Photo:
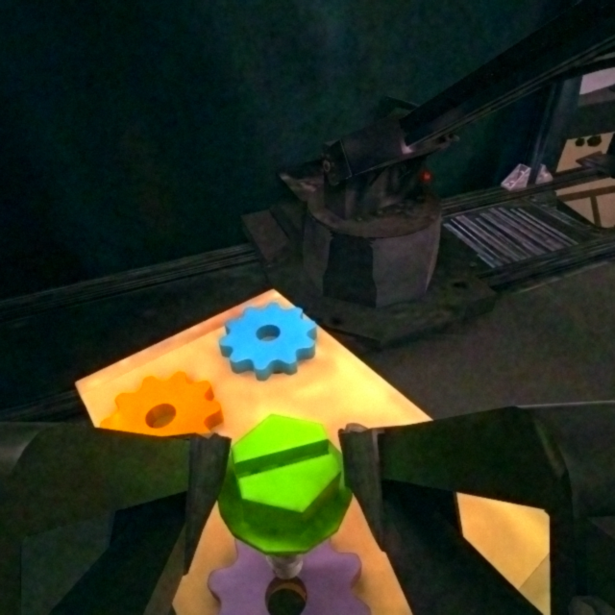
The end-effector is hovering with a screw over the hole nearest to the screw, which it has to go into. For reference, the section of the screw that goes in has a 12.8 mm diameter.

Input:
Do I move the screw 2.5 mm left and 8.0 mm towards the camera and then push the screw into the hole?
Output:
No. Swing the screw's rear end 5 deg left, pivoting on its bottom. Then make that move, and push it straight in.
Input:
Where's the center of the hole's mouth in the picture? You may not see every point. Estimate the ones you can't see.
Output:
(285, 596)
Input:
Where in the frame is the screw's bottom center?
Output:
(286, 561)
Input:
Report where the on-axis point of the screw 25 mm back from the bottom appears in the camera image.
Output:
(286, 525)
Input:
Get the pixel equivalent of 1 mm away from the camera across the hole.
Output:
3.5
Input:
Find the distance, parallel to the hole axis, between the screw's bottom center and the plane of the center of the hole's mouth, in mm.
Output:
5.7 mm
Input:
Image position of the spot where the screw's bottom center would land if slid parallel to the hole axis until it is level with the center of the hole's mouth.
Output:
(287, 567)
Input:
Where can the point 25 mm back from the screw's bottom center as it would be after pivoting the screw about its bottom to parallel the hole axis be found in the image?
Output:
(278, 526)
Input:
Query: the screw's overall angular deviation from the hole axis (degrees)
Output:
5
